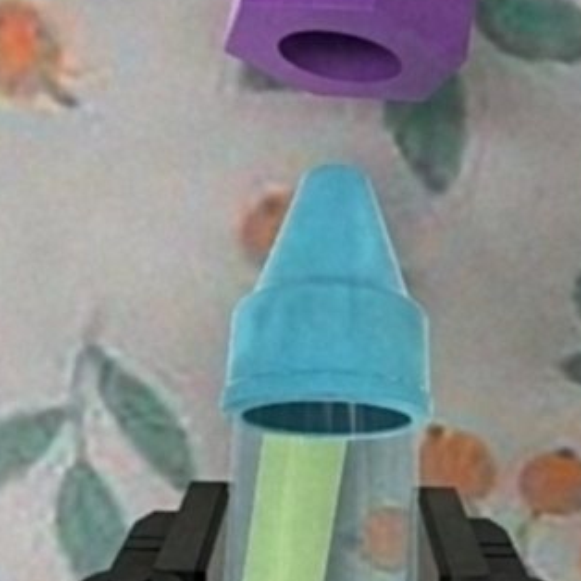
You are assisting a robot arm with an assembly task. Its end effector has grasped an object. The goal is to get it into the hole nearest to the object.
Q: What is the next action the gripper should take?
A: Tilt the object's back end 7 deg left and 10 deg to the far side, pivoting on its leading end. Move the object 2.8 mm left. Then slide it straight in.
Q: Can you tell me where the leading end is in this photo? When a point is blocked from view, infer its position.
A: (336, 176)
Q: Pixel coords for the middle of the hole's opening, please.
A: (340, 57)
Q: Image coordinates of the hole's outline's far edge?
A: (336, 79)
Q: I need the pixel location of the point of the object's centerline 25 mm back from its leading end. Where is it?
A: (330, 314)
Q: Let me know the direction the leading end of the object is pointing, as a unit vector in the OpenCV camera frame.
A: [0.01, -0.93, 0.37]
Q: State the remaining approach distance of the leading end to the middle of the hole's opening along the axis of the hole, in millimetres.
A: 21.5 mm
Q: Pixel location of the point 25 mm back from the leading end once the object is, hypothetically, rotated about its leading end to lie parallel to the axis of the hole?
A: (311, 318)
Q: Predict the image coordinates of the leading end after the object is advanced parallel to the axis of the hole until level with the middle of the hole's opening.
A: (355, 60)
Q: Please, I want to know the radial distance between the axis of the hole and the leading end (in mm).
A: 2.8
